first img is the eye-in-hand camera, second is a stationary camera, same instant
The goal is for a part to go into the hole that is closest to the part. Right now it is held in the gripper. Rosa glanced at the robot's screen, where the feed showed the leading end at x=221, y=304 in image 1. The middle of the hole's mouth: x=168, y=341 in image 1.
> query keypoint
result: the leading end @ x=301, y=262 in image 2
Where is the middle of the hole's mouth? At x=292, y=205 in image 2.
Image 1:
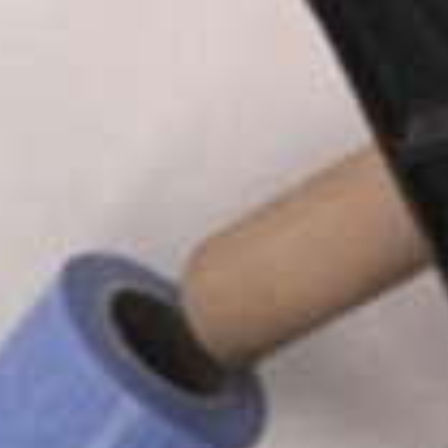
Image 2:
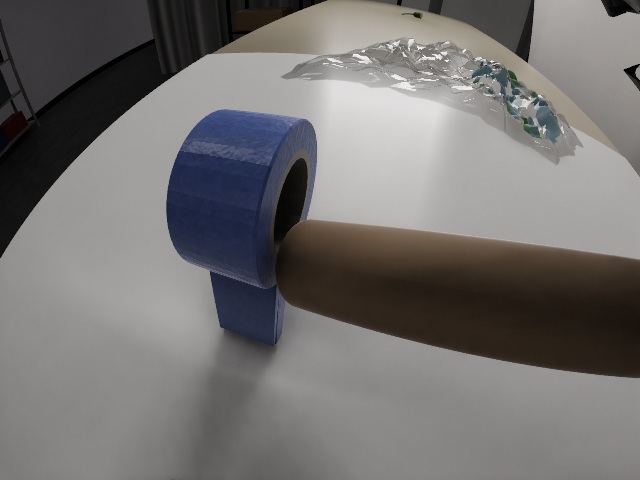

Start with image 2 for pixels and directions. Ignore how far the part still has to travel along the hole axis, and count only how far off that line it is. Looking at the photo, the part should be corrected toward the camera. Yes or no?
Yes
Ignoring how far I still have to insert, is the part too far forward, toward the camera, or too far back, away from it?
It's too far back.
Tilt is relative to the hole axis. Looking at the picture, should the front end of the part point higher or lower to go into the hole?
higher
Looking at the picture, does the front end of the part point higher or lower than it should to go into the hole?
lower
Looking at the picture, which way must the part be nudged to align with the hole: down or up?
Up
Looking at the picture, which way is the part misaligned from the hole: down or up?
Down
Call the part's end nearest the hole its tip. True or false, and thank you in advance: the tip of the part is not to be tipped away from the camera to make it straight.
True
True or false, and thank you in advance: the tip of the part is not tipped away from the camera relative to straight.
False
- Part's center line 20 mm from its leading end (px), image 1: x=299, y=260
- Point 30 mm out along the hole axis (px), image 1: x=275, y=209
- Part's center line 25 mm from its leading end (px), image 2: x=380, y=278
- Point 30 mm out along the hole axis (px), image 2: x=399, y=232
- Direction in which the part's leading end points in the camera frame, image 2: [-0.82, -0.12, 0.56]
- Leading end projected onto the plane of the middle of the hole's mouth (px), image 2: x=284, y=257
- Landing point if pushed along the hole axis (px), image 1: x=203, y=327
